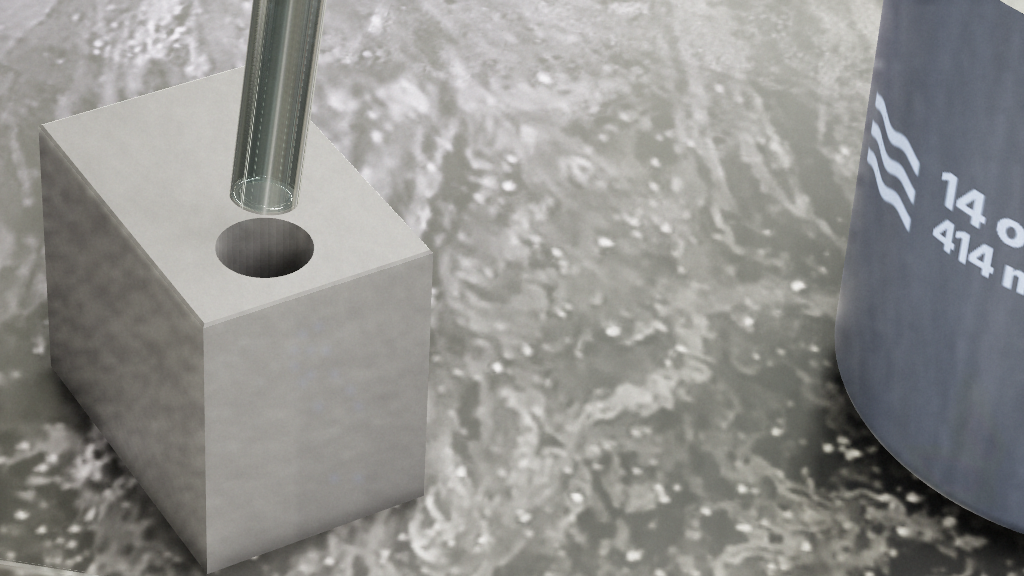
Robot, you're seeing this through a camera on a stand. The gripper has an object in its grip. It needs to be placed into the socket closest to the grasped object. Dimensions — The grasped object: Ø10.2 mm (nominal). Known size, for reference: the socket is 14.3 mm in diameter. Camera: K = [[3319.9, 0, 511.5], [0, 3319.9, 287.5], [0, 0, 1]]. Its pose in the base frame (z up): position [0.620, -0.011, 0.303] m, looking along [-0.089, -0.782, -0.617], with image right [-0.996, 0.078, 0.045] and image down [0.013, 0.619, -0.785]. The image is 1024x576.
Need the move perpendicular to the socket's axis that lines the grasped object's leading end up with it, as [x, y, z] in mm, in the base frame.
[0.0, 3.8, 0.0]

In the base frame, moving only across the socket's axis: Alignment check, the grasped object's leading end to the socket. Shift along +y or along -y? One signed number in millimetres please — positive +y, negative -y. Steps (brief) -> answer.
Move right ≈ 0.1 mm, along [-1.00, 0.02, 0.00]
Move to the far side ≈ -3.8 mm, along [-0.02, -1.00, 0.00]
y: 0.1 × 0.02 + -3.8 × -1.0 = 3.8 mm
=> 3.8

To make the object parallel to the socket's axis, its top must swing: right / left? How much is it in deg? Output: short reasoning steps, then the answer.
Lower end at (264, 196)
20 mm back along its center line: (279, 76)
If it were straight, that would be at (264, 82)
The difference has a component of 15.7 px right
At about 7.11 px/mm, that's 15.7 / 7.11 = 2.2 mm
Its top leans asin(2.2 / 20) = 6° that way, so its lower end points left
=> 6 deg left

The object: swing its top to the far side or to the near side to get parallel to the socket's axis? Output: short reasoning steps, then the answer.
If it were straight, the object would be seen about 53° from end-on
It's seen about 59° from end-on
Its top leans 59 - 53 = 6° to the far side, so its lower end points to the near side
=> Near side

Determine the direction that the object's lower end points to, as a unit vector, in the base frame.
[0.11, 0.09, -0.99]

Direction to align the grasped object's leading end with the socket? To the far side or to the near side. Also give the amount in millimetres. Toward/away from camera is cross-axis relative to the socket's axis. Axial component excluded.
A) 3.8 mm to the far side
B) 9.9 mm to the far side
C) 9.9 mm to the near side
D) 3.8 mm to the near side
D
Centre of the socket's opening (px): (264, 247)
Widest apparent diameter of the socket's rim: 99 px
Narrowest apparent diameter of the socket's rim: 60 px
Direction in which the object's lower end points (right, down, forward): [-0.15, 0.83, 0.53]
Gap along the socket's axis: 6.4 mm
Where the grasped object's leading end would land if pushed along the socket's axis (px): (264, 231)
